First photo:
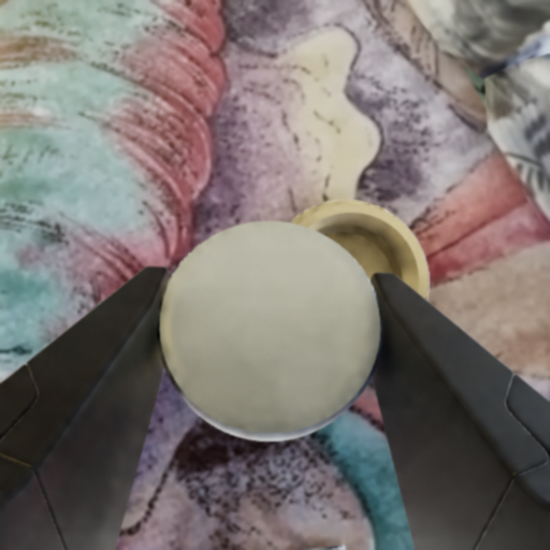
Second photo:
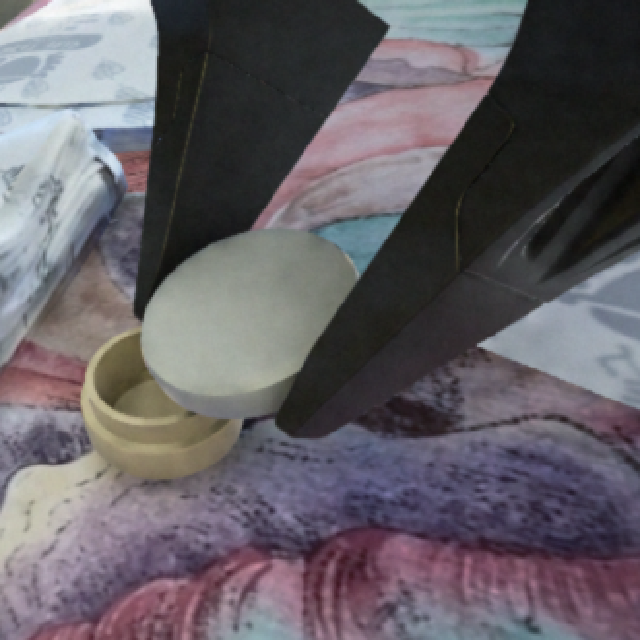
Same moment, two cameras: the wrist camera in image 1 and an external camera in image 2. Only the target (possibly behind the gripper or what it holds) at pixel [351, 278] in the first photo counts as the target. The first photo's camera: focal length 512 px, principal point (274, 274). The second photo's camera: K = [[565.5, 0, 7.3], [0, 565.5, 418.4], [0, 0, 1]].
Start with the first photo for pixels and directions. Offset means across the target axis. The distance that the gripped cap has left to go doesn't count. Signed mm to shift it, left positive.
-17.8 mm
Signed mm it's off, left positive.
17.8 mm
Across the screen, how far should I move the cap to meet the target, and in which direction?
17.8 mm to the right
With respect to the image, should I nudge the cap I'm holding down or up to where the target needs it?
up
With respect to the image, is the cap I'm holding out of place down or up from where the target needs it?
down
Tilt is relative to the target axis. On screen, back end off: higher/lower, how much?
Higher, 18°
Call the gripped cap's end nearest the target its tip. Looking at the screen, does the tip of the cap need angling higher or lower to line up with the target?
Higher
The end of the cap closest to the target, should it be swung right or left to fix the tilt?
It should be swung right.
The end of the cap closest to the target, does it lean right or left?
It leans left.
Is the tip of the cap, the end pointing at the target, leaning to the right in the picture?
No
